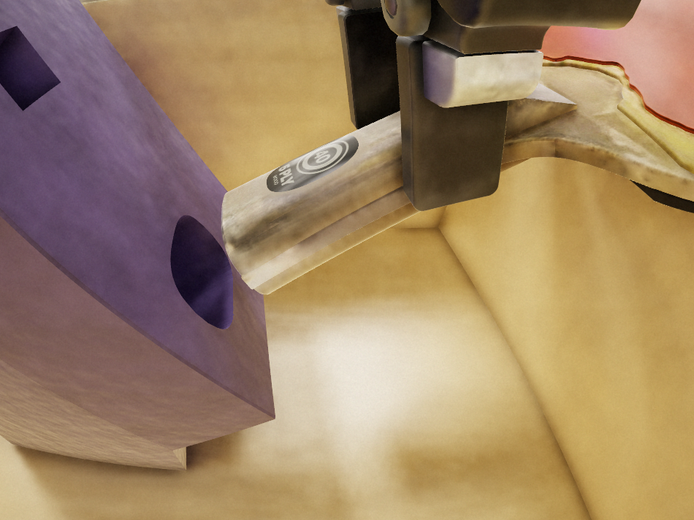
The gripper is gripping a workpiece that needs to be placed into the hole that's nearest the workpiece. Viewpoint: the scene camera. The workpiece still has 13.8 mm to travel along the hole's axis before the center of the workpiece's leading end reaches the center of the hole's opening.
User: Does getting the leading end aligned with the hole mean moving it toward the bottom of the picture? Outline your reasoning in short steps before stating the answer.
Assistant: Leading end at [241, 243], hole at [205, 269]
Gap along the axis ≈ 13.8 mm
Pushed straight in, it lands at [204, 264]
Its miss has a component of 4.5 px toward the top of the picture
Scale that way ≈ 3.35 px/mm
Offset = 4.5 / 3.35 = 1.3 mm
=> yes
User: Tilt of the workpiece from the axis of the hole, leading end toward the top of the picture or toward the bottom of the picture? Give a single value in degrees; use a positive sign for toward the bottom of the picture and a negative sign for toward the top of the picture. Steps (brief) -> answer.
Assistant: Leading end at [241, 243]
50 mm back along its center line: [401, 165]
If it were straight, that would be at [400, 161]
The difference has a component of 4.0 px toward the bottom of the picture
At about 3.71 px/mm, that's 4.0 / 3.71 = 1.1 mm
Its rear end leans asin(1.1 / 50) = 1° that way, so its leading end points toward the top of the picture
=> -1
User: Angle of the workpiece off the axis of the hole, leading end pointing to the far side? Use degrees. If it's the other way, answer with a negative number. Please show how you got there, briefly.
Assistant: If it were straight, the workpiece would be seen about 69° from end-on
It's seen about 70° from end-on
Its rear end leans 70 - 69 = 1° to the far side, so its leading end points to the near side
=> -1
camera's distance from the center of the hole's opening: 11.6 cm
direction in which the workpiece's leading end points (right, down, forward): [-0.89, 0.42, 0.16]
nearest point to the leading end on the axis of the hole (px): [242, 248]
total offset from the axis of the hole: 1.7 mm
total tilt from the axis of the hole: 2 degrees
